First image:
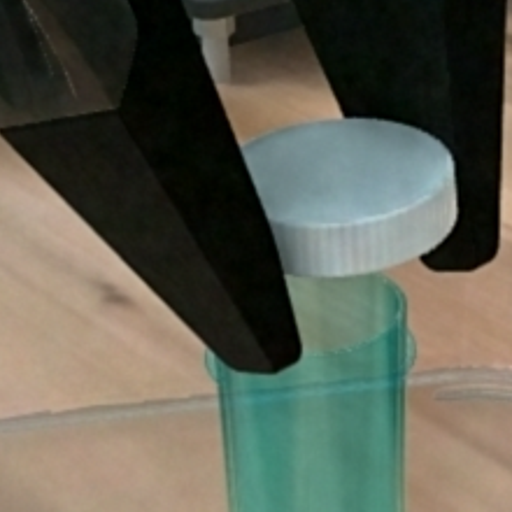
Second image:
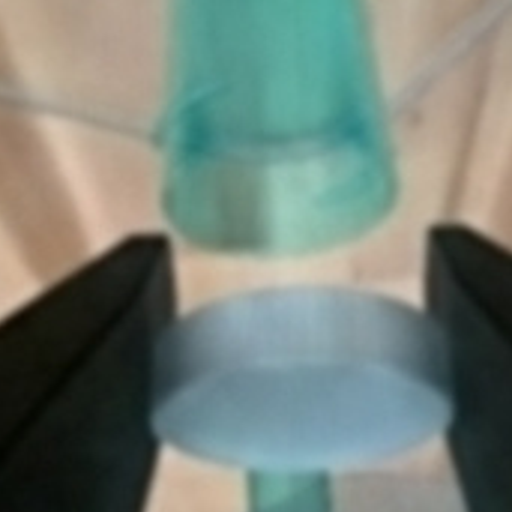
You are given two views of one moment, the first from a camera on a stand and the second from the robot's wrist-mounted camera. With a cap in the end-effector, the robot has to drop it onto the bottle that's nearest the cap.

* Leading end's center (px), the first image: (339, 219)
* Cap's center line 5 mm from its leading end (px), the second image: (303, 407)
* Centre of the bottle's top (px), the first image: (309, 304)
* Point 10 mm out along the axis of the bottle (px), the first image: (306, 229)
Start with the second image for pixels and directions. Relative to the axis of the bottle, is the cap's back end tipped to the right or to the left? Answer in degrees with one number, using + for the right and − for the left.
-3
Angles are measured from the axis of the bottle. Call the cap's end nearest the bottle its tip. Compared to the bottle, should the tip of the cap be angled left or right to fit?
Left.
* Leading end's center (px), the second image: (302, 352)
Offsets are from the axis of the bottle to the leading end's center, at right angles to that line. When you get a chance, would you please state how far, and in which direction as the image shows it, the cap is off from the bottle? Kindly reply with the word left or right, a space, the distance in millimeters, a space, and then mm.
right 0.8 mm
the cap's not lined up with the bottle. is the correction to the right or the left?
to the left
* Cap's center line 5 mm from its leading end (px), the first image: (335, 179)
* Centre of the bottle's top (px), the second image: (282, 203)
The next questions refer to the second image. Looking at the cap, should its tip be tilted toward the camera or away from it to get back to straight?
toward
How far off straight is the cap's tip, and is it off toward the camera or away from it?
2°, away from the camera
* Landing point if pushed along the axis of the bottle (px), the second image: (292, 228)
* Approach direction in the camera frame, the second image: [-0.10, -0.77, 0.62]
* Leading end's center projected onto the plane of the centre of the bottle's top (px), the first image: (342, 317)
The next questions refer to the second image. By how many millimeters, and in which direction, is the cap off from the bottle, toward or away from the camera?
4.9 mm away from the camera
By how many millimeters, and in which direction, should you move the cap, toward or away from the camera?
4.9 mm toward the camera
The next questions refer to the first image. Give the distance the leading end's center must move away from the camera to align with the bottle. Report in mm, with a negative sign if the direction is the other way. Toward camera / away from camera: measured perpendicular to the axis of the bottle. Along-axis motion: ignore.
+3.3
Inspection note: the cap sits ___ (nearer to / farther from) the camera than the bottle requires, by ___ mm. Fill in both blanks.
Nearer to, 3.3 mm
